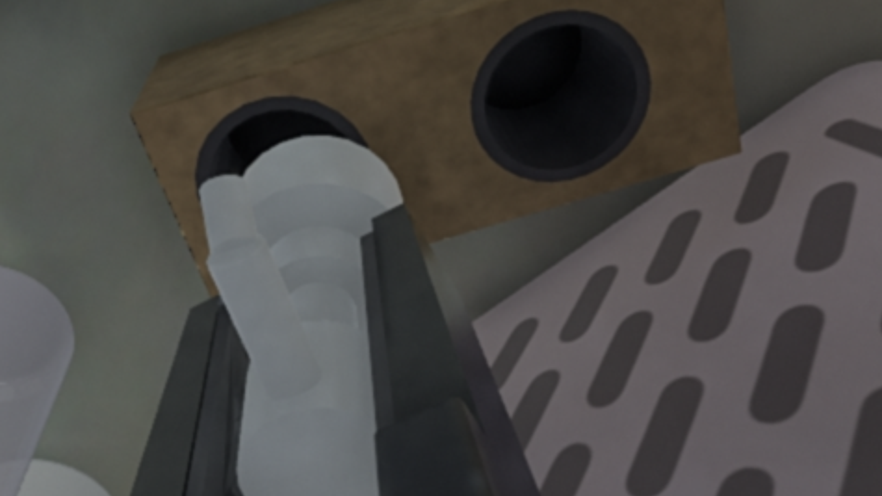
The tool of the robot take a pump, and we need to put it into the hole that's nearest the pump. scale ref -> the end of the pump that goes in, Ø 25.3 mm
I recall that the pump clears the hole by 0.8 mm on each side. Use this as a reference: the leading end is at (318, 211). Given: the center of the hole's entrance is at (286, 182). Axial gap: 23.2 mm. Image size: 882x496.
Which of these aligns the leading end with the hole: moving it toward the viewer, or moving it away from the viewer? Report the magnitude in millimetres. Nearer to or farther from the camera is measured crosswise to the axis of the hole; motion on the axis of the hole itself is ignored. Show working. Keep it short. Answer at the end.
Leading end at (318, 211), hole at (286, 182)
Gap along the axis ≈ 23.2 mm
Pushed straight in, it lands at (315, 150)
Its miss has a component of 31.8 px toward the viewer
Scale that way ≈ 5.24 px/mm
Offset = 31.8 / 5.24 = 6.1 mm
So: away, 6.1 mm
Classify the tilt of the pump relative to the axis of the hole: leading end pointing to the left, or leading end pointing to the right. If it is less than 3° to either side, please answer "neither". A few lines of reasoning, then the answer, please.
Leading end at (318, 211)
50 mm back along its center line: (316, 454)
If it were straight, that would be at (330, 459)
The difference has a component of 14.0 px to the left
At about 10.78 px/mm, that's 14.0 / 10.78 = 1.3 mm
Its tail end leans asin(1.3 / 50) = 1° that way, so its leading end points to the right
So: neither
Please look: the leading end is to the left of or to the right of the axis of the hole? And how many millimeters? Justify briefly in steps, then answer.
Leading end at (318, 211), hole at (286, 182)
Gap along the axis ≈ 23.2 mm
Pushed straight in, it lands at (315, 150)
Its miss has a component of 29.8 px to the right
Scale that way ≈ 5.75 px/mm
Offset = 29.8 / 5.75 = 5.2 mm
So: right, 5.2 mm
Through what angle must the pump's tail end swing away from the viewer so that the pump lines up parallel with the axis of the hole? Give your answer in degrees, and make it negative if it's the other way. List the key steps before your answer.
If it were straight, the pump would be seen about 27° from end-on
It's seen about 27° from end-on
Its tail end leans 27 - 27 = 0°
So: 0
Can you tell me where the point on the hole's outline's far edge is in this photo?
(286, 249)
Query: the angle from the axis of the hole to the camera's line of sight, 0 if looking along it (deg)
25°
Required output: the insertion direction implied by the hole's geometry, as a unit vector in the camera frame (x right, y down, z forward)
[-0.06, -0.40, 0.92]
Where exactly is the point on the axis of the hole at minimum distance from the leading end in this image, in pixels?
(283, 248)
